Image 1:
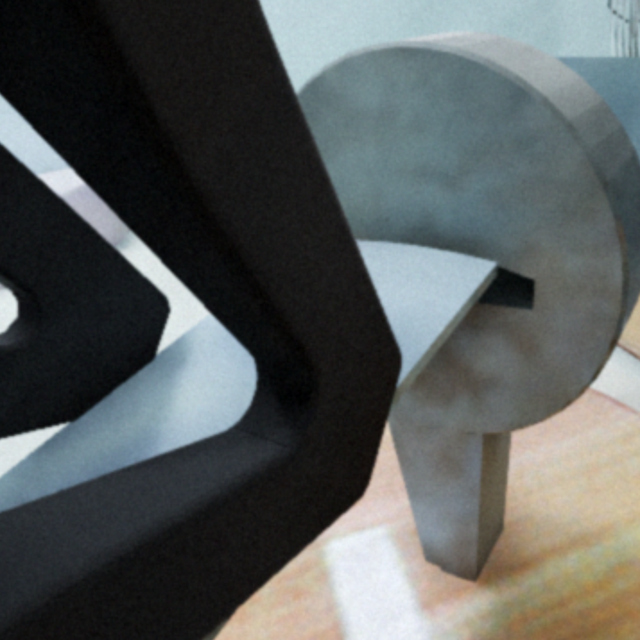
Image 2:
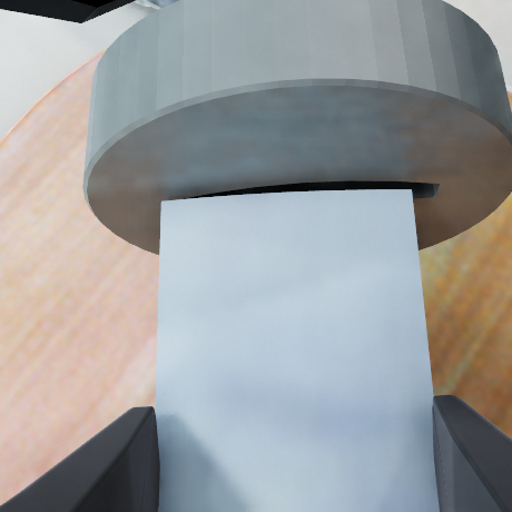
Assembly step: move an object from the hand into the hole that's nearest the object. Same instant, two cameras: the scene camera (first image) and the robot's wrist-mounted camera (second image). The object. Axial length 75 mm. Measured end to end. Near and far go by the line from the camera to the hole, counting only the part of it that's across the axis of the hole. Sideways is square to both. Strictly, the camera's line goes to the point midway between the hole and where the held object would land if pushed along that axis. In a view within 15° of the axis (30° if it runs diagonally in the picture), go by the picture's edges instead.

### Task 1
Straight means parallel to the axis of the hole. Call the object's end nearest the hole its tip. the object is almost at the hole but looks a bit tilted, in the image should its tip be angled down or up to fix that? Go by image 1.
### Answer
its tip should be angled down.
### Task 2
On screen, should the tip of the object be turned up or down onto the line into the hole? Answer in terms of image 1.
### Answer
down
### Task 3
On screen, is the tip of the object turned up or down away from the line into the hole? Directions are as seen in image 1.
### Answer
up
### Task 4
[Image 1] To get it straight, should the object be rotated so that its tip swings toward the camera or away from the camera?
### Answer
Away from the camera
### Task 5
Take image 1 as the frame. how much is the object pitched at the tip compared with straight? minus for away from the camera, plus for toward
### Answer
+6°
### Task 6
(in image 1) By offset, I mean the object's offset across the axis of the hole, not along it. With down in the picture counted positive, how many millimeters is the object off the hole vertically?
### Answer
-4.0 mm
